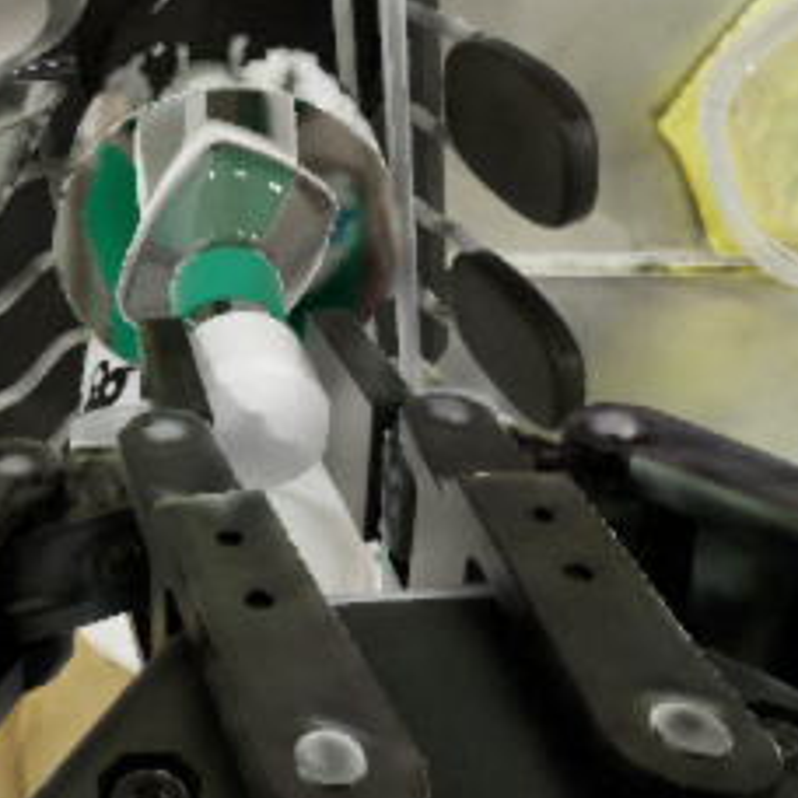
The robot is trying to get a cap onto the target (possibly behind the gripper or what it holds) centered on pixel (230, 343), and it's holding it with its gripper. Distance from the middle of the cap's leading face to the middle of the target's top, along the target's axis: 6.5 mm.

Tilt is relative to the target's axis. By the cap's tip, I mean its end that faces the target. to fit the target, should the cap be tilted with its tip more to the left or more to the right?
right

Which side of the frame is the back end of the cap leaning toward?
Right

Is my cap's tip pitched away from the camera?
Yes.

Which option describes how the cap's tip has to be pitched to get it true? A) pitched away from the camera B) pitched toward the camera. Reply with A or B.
B

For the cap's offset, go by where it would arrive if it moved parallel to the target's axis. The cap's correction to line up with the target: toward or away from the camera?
Toward

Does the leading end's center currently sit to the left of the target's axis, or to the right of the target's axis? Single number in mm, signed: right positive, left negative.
0.7
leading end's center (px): (237, 372)
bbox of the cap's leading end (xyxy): [168, 311, 305, 430]
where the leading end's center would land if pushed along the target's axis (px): (235, 350)
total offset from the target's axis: 1.6 mm
